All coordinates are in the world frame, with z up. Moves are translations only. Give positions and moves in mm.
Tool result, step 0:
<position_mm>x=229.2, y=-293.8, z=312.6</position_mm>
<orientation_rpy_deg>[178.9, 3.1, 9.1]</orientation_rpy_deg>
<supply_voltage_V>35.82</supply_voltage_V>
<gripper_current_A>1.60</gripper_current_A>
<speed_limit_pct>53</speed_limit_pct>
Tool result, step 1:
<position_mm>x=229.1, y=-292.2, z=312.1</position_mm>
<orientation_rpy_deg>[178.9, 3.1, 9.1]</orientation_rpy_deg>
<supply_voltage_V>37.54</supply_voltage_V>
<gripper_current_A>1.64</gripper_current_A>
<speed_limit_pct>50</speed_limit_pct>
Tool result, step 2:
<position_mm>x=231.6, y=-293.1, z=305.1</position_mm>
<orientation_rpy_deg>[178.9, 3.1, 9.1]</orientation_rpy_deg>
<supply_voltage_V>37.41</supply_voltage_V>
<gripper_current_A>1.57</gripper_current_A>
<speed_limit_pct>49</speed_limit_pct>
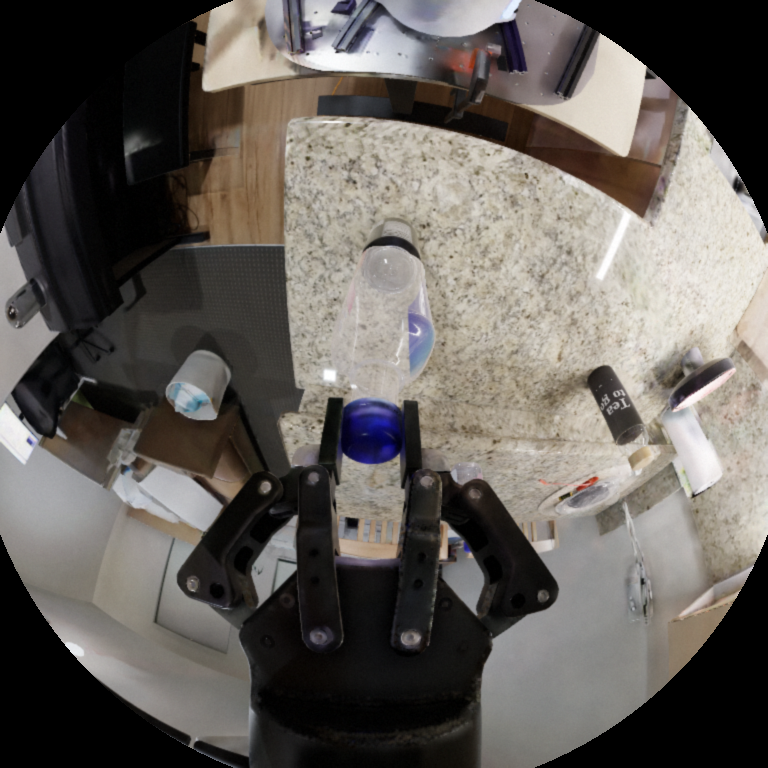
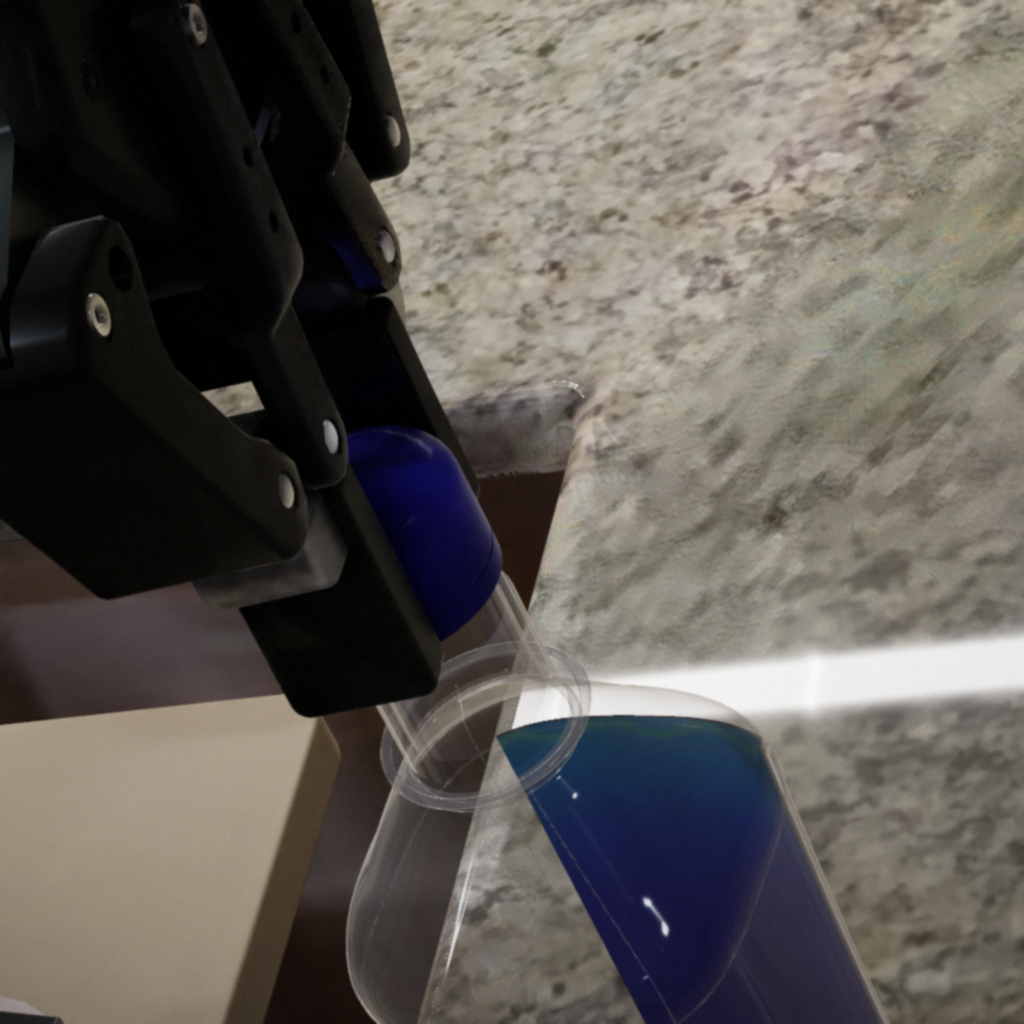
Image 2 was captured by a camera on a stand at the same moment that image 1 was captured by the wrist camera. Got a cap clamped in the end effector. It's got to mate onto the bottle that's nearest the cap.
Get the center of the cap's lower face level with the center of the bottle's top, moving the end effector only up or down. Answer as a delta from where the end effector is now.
x=0.0, y=0.0, z=-7.2

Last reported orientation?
[178.9, 3.1, 9.1]

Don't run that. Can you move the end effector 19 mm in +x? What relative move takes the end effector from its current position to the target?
x=19.0, y=0.0, z=0.0

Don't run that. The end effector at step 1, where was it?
x=229.1, y=-292.2, z=312.1

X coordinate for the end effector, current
231.6 mm
